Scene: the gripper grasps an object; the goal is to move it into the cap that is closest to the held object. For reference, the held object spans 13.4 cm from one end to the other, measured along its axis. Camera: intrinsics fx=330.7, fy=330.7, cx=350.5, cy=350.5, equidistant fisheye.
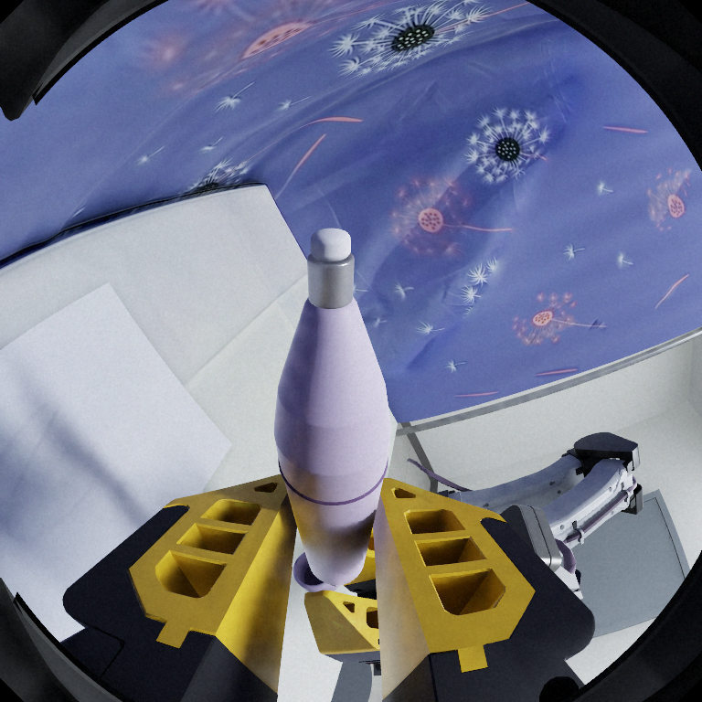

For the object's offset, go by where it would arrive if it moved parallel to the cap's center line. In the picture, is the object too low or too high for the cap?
It's too low in the picture.

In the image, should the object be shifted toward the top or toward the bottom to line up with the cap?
Toward the top

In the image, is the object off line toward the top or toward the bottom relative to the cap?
Toward the bottom

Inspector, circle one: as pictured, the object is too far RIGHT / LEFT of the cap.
Right

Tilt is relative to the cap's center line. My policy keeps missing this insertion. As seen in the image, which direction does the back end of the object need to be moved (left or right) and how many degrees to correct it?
Left, 16 degrees

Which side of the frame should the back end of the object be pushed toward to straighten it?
Left

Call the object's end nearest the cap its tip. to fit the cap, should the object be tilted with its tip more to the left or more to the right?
right

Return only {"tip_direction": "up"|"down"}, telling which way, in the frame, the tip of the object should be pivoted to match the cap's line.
{"tip_direction": "down"}

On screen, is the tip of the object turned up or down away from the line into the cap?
up

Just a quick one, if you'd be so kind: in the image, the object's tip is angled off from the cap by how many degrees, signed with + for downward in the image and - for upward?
-7°
